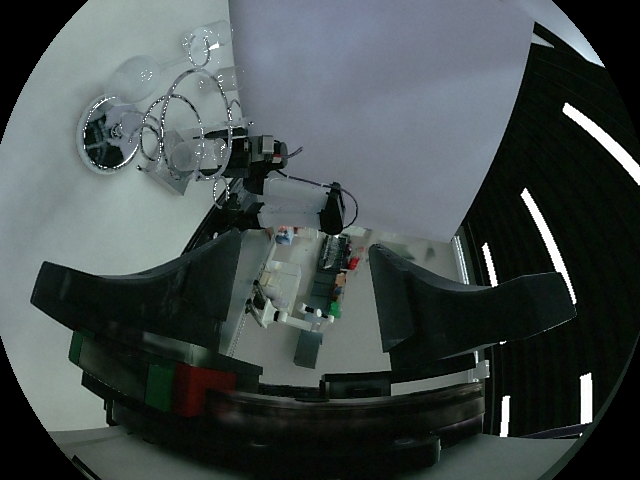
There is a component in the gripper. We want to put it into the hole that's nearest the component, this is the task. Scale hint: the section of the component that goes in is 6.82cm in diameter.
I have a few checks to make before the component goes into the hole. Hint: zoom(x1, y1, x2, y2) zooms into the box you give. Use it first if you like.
zoom(140, 110, 240, 210)
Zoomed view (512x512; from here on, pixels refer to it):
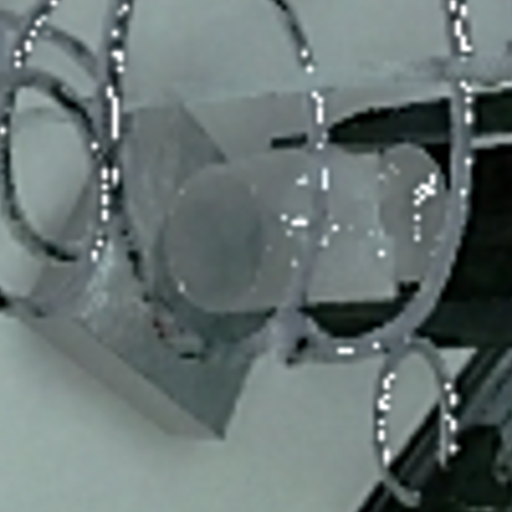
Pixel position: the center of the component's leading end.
(218, 239)
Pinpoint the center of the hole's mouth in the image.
(199, 278)
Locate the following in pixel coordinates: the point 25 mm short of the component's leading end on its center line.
(257, 233)
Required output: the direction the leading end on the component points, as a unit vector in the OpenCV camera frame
[-0.98, -0.09, 0.19]
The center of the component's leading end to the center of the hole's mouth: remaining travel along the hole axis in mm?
Hard to tell at this size: roughly 0 to 56 mm. A closer look would settle it.
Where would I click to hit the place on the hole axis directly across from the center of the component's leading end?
(206, 278)
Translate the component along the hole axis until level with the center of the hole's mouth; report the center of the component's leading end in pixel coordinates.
(212, 239)
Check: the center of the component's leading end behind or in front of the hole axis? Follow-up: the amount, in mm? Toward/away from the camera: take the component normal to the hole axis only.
Hard to tell from this view: probably between 5.0 mm behind and 20.0 mm behind. I'd look again from closer, or from another side.
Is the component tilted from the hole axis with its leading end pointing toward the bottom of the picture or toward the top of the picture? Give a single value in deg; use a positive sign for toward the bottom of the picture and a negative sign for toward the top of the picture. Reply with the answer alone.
4
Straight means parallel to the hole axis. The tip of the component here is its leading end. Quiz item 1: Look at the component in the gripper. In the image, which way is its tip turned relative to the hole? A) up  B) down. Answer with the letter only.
B
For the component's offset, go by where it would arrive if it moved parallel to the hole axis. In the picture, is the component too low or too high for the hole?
It's too high in the picture.
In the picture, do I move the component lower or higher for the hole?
Move it lower in the picture.
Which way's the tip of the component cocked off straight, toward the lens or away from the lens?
Away
